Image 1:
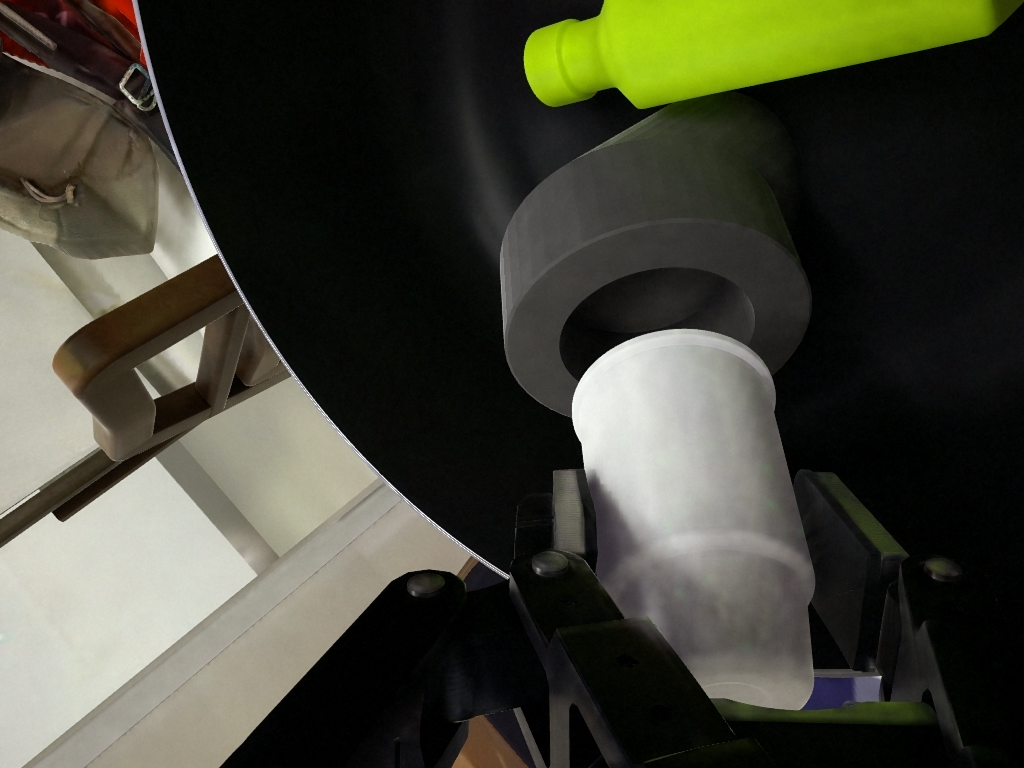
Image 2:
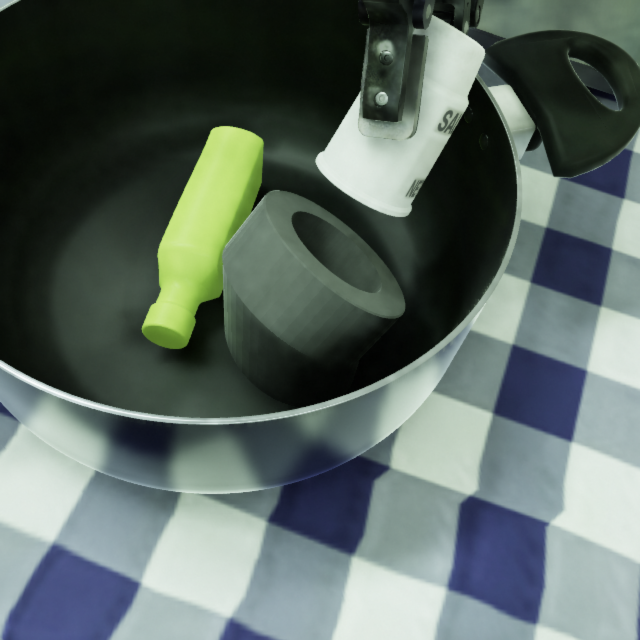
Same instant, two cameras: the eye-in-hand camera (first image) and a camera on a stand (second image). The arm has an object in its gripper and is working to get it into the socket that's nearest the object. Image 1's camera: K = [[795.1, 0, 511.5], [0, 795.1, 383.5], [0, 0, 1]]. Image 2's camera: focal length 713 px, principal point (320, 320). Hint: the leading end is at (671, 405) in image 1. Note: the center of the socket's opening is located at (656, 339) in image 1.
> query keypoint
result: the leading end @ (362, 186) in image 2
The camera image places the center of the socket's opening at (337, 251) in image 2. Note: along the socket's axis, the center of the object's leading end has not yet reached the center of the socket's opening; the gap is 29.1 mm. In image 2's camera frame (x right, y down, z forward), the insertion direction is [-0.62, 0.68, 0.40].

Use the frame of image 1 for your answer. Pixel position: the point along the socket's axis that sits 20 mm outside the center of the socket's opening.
(669, 399)
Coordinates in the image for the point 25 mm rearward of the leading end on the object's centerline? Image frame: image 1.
(686, 490)
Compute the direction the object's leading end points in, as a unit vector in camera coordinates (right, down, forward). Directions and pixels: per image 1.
[0.02, -0.68, 0.74]
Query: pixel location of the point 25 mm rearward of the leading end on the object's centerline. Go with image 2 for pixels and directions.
(393, 134)
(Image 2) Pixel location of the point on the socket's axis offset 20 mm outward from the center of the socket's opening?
(367, 217)
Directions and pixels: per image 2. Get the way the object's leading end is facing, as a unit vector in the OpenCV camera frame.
[-0.47, 0.76, 0.44]
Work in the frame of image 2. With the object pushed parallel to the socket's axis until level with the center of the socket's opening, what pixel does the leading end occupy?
(320, 236)
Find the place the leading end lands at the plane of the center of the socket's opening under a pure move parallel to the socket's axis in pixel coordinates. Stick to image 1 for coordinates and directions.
(651, 313)
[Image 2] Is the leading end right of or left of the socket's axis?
Left
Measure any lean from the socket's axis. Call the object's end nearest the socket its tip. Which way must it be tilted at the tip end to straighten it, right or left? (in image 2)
left
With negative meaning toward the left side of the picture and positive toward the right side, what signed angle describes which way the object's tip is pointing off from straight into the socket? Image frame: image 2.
+9.5°
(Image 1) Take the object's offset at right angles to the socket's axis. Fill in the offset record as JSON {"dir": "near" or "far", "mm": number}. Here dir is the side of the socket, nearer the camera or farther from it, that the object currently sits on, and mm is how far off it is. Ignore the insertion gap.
{"dir": "near", "mm": 10.1}
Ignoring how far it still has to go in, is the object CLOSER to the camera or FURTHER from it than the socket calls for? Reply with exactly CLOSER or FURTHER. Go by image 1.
CLOSER
